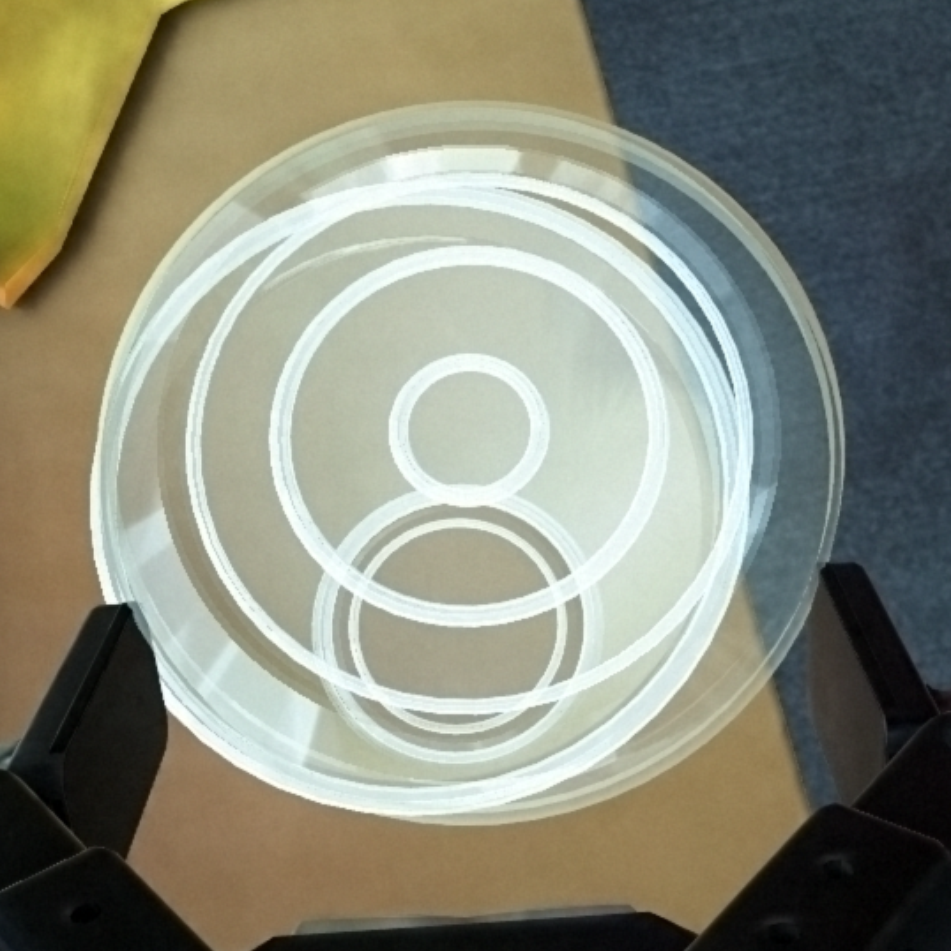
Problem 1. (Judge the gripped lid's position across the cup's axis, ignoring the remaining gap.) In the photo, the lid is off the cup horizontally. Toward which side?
The right side
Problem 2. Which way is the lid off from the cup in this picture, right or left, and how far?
Right, 7.7 mm
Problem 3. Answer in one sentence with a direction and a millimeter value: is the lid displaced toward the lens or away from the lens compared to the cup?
It is displaced 1.8 mm toward the lens.
